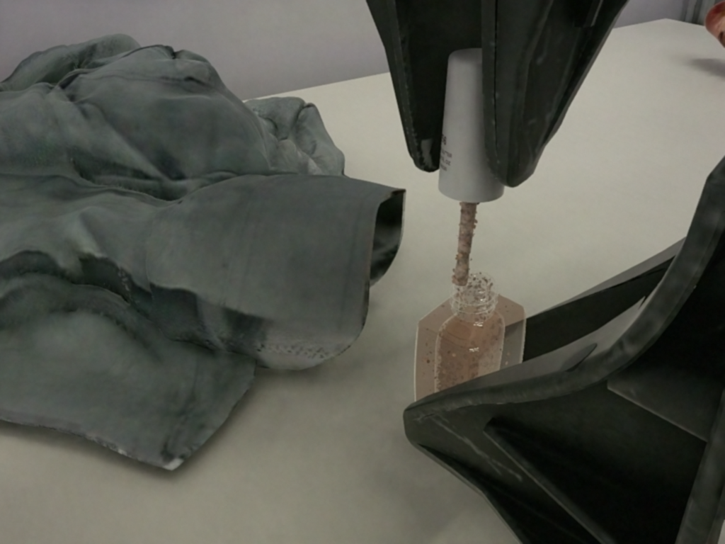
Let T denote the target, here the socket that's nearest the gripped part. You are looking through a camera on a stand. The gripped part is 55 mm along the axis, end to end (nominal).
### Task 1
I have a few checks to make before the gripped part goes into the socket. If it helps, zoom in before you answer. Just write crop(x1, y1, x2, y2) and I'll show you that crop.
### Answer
crop(360, 180, 540, 360)
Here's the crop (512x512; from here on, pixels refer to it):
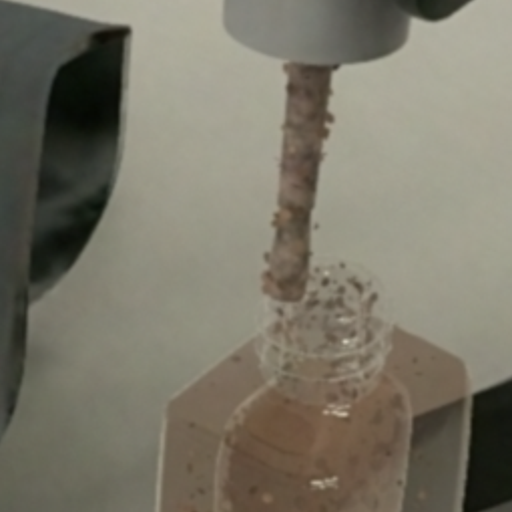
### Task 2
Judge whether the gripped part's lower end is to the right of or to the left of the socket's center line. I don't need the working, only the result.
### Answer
Left
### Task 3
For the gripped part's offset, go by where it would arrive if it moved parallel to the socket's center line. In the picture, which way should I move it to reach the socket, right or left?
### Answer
right
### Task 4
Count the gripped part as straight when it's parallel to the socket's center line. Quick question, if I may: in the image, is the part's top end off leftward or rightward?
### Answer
It is off 2.6° rightward.
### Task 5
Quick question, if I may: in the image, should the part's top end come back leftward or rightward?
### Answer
It should come back 2.6° leftward.
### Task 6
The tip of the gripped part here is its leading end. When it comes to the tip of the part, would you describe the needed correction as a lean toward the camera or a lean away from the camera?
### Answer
Away
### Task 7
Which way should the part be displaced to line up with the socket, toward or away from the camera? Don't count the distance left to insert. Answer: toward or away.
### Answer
away
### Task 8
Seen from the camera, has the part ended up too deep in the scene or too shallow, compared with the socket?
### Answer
Too shallow
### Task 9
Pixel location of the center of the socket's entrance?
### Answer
(327, 286)
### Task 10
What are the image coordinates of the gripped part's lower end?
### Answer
(282, 299)
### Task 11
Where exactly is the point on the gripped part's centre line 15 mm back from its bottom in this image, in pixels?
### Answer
(299, 142)
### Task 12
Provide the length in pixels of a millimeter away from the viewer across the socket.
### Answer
6.3
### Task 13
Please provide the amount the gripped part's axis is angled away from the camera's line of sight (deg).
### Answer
59.0
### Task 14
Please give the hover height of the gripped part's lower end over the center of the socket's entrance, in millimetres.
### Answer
1.0
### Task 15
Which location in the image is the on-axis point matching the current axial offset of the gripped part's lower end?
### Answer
(327, 276)
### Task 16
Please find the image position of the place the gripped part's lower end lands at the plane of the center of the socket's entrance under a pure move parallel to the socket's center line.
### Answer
(281, 308)
